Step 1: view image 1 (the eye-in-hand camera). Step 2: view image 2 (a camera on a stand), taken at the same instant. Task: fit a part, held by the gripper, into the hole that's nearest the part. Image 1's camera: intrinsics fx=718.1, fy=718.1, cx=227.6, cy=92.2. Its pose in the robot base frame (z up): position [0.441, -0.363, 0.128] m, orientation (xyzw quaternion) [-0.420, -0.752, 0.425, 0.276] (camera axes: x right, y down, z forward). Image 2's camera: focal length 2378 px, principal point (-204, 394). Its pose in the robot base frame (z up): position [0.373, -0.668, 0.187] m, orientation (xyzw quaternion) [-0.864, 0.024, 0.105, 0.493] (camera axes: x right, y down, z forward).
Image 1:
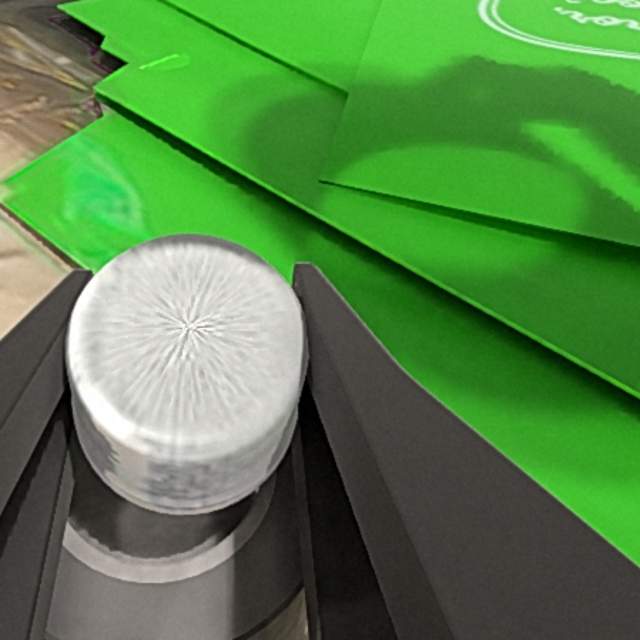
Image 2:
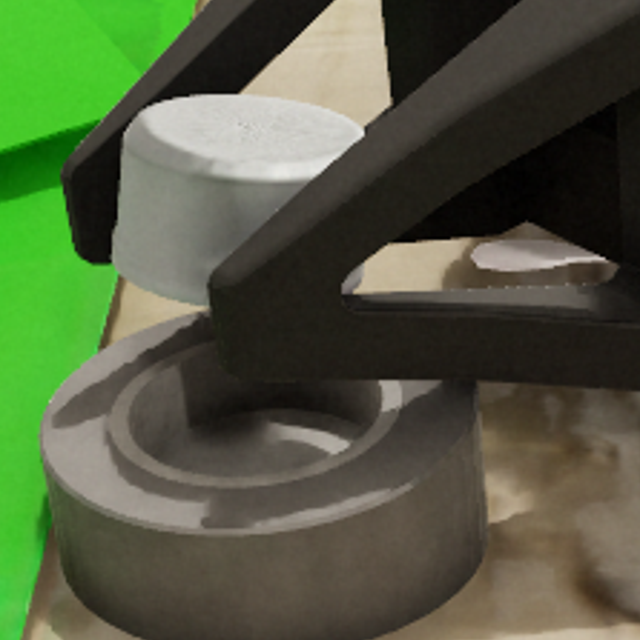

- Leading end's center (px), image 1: (186, 391)
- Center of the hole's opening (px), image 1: (158, 455)
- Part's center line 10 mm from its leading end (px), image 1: (187, 357)
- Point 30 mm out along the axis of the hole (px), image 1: (161, 318)
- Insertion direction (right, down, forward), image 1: [-0.06, 0.87, 0.49]
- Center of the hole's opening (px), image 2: (253, 406)
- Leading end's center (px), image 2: (236, 264)
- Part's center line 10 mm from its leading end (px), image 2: (243, 190)
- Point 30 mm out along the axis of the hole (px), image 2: (226, 201)
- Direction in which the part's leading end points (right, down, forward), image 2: [-0.01, 0.91, 0.42]
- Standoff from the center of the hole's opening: 19 mm
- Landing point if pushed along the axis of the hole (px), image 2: (252, 387)
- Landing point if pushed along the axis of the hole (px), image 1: (183, 472)
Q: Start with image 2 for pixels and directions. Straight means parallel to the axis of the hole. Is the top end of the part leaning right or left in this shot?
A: Right.
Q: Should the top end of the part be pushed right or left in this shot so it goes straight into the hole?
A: Left.
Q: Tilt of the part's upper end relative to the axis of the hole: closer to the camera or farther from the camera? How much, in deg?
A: 7° farther
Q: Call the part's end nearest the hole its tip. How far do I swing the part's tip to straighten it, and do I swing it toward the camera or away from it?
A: 7°, away from the camera
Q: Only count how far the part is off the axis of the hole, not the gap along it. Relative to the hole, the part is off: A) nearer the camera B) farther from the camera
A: B
